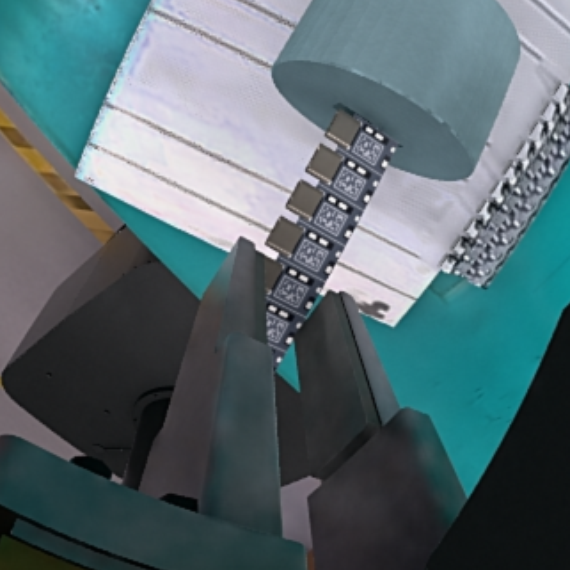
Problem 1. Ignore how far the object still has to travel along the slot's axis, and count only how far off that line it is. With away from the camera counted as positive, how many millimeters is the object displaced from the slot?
-6.8 mm

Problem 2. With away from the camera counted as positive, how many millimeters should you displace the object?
6.8 mm
